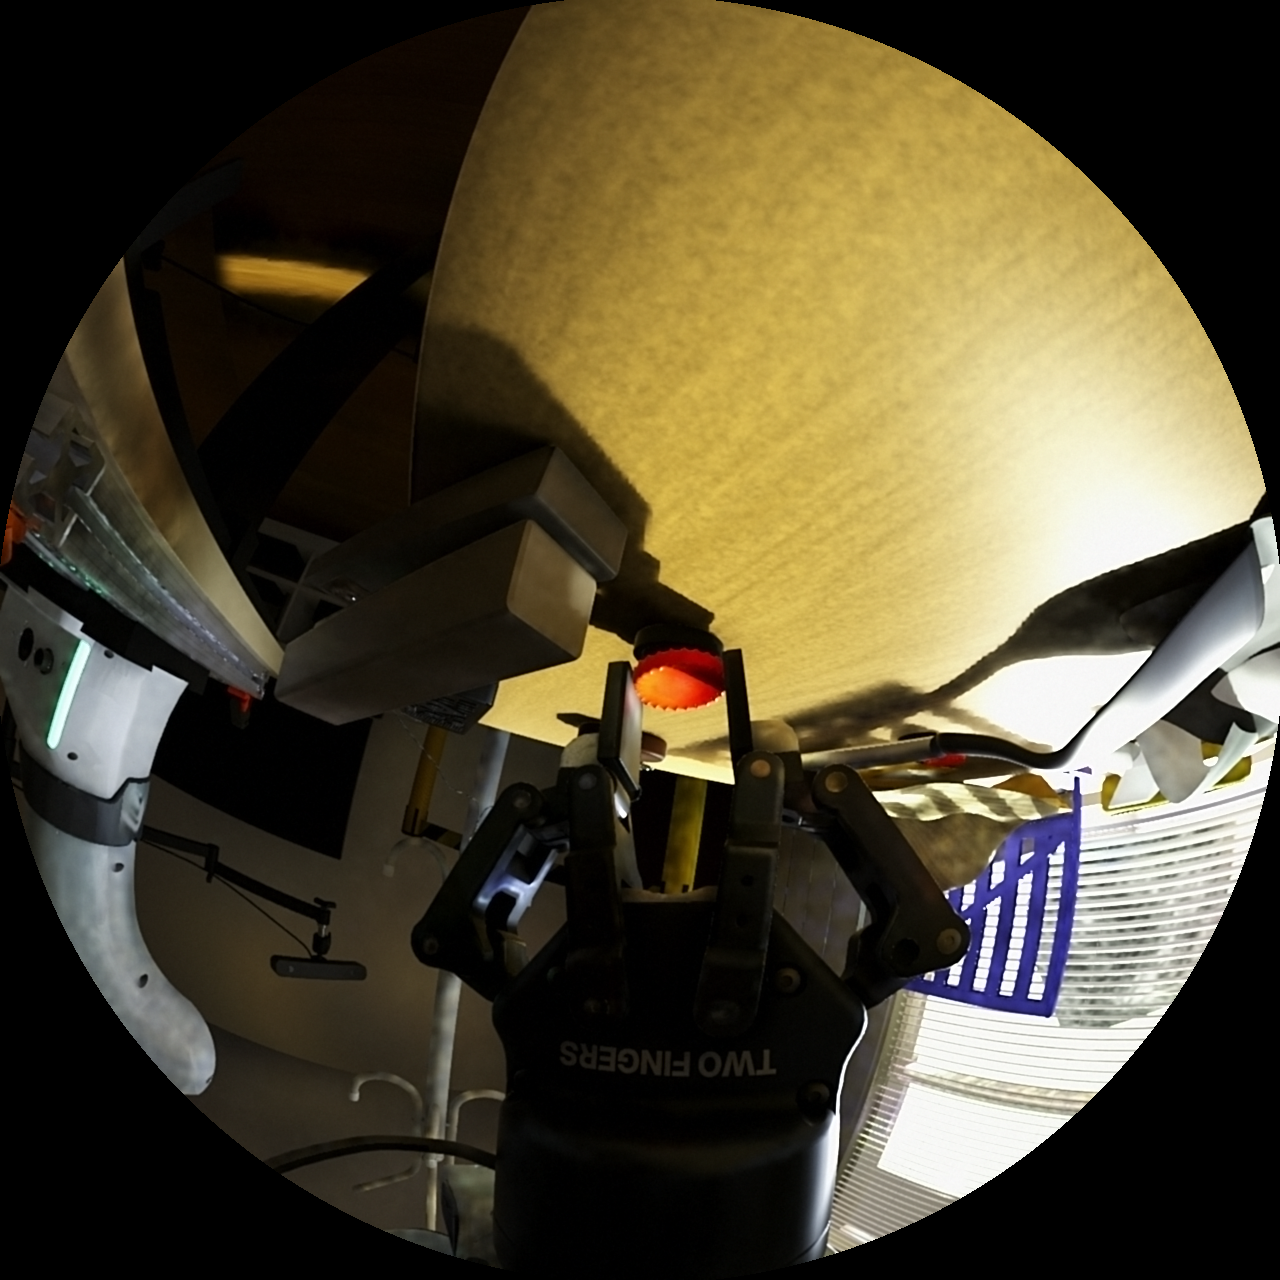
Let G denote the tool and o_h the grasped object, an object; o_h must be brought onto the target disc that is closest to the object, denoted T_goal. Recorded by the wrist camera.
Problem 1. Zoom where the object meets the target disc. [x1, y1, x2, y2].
[590, 550, 780, 740]
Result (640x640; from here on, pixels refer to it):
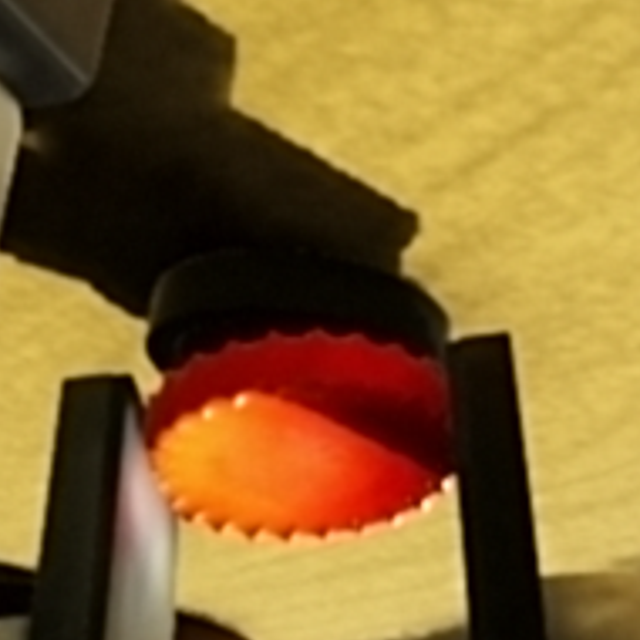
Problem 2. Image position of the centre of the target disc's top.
[295, 373]
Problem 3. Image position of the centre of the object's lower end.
[300, 416]
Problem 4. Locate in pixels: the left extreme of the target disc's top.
[142, 351]
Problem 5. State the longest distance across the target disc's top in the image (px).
305 px
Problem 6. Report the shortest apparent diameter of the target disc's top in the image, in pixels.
112 px
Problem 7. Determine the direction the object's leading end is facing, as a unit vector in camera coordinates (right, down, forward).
[0.01, -0.81, 0.58]
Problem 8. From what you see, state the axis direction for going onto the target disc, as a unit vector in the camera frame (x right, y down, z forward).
[0.16, -0.91, 0.39]
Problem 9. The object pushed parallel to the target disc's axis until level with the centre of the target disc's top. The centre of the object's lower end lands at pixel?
[308, 360]
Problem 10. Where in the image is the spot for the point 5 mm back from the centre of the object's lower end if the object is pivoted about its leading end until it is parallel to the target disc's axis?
[294, 463]
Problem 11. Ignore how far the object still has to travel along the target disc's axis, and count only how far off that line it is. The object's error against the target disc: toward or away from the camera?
Toward
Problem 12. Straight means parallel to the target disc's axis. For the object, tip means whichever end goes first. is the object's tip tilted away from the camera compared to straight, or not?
yes
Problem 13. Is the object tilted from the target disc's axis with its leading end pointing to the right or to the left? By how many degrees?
left, 9°
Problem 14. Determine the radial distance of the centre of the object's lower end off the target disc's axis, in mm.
4 mm
